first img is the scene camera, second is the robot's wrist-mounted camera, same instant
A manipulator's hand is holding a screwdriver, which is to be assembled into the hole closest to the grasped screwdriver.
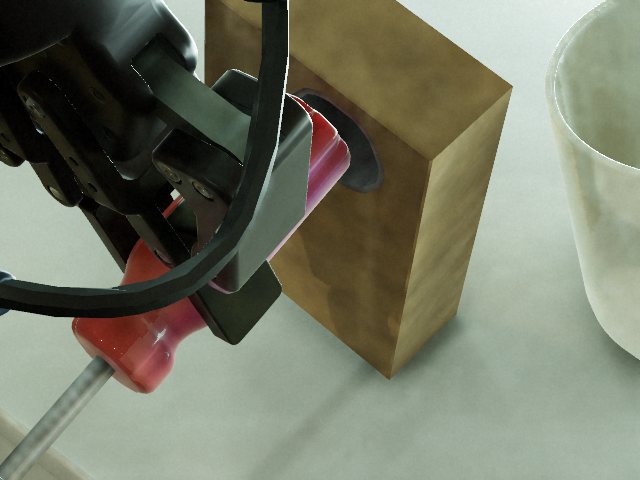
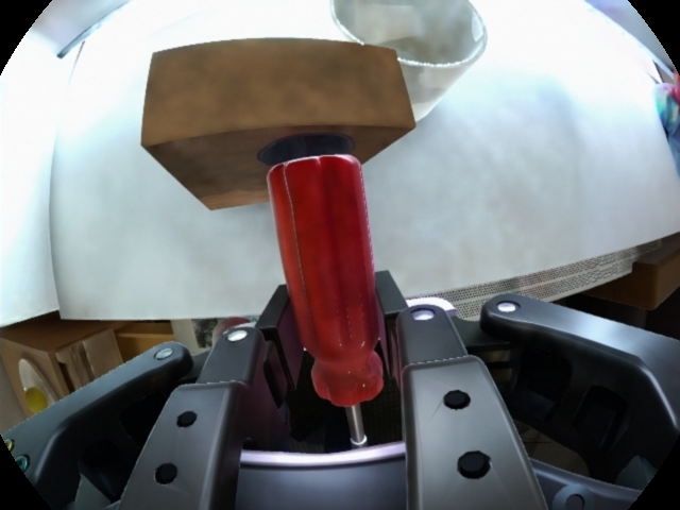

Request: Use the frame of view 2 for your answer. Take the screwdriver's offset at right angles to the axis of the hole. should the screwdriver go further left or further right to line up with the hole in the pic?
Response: further left
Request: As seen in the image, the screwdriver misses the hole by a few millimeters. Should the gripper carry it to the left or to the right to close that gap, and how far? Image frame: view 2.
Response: To the left, 1.6 mm
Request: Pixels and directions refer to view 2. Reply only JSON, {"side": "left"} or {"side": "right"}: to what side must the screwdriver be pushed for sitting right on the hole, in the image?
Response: {"side": "left"}
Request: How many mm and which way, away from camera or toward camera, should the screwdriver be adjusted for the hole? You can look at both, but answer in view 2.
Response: 14.2 mm away from the camera.
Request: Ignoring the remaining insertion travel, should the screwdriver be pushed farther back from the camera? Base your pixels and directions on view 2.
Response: Yes.
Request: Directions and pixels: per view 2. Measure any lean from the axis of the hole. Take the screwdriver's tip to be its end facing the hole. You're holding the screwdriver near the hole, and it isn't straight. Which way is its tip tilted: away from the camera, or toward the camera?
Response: toward
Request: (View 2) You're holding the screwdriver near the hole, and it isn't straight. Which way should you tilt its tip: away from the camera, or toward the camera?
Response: away
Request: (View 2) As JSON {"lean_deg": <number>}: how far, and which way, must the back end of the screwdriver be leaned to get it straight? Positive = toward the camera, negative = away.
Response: {"lean_deg": 11}
